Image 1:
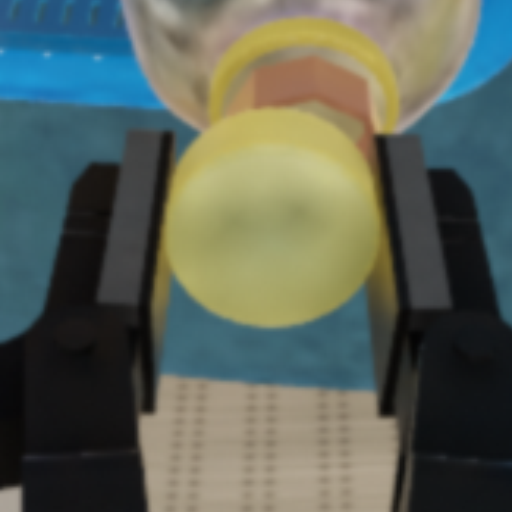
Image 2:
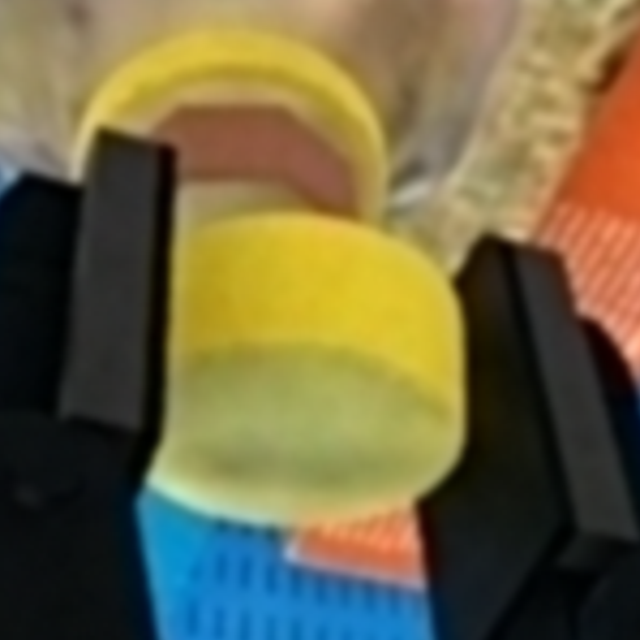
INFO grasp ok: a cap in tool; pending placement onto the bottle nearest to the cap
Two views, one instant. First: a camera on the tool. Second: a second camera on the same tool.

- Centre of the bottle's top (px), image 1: [304, 157]
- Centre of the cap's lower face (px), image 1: [272, 196]
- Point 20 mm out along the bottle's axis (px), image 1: [306, 247]
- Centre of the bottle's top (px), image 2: [233, 271]
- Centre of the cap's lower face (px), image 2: [293, 313]
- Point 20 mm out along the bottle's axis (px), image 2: [238, 428]
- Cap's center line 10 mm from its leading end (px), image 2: [289, 410]
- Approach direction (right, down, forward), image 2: [-0.06, -0.70, 0.71]
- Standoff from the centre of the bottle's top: 7 mm
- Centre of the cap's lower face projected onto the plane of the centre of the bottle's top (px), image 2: [290, 264]
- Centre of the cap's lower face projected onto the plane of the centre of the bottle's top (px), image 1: [273, 167]
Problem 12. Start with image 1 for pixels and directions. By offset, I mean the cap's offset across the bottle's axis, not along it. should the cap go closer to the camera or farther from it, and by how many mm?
closer to the camera, 2 mm
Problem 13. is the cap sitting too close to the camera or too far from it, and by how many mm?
too far from the camera, 2 mm
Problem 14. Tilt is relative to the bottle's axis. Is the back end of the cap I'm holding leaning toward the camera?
Yes.
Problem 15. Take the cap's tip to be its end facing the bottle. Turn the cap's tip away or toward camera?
toward
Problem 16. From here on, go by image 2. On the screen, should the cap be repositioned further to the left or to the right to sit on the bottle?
It should be repositioned further to the left.
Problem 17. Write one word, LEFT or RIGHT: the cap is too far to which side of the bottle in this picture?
RIGHT
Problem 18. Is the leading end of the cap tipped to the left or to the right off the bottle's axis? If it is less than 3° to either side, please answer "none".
Right
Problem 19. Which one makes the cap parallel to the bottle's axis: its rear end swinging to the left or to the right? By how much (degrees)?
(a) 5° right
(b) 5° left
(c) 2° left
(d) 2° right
a
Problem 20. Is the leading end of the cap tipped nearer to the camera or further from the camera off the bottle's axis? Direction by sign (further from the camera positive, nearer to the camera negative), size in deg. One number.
-13
